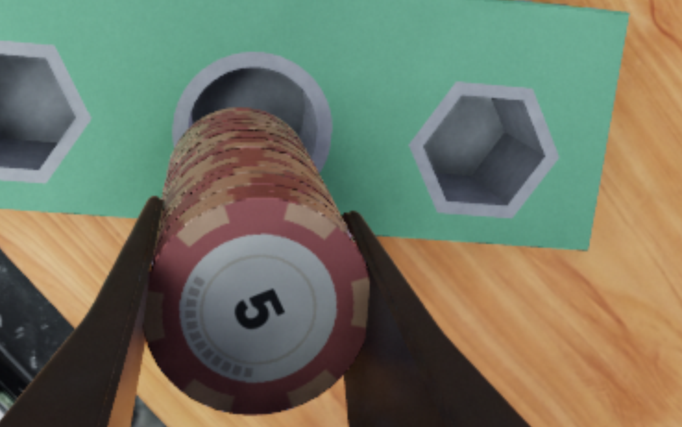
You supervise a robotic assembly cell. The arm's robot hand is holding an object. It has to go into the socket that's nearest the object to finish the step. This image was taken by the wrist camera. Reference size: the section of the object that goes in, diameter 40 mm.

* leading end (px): (239, 177)
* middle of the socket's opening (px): (252, 132)
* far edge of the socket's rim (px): (261, 194)
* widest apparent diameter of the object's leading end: 144 px
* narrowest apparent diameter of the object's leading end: 137 px
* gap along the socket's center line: 22.2 mm
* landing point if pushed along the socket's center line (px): (237, 152)
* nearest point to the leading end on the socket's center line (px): (257, 154)
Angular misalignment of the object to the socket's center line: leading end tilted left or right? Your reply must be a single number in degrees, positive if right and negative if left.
-1
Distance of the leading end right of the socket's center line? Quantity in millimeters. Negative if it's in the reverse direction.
-5.8
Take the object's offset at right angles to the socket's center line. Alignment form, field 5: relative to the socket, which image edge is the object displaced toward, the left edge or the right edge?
Left edge
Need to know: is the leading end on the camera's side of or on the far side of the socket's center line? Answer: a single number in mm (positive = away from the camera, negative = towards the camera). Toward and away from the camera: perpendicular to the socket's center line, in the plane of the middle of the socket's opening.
5.8
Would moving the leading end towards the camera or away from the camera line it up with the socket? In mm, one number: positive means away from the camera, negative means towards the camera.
-5.8
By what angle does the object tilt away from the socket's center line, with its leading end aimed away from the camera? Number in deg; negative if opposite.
0
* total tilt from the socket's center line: 1 degree
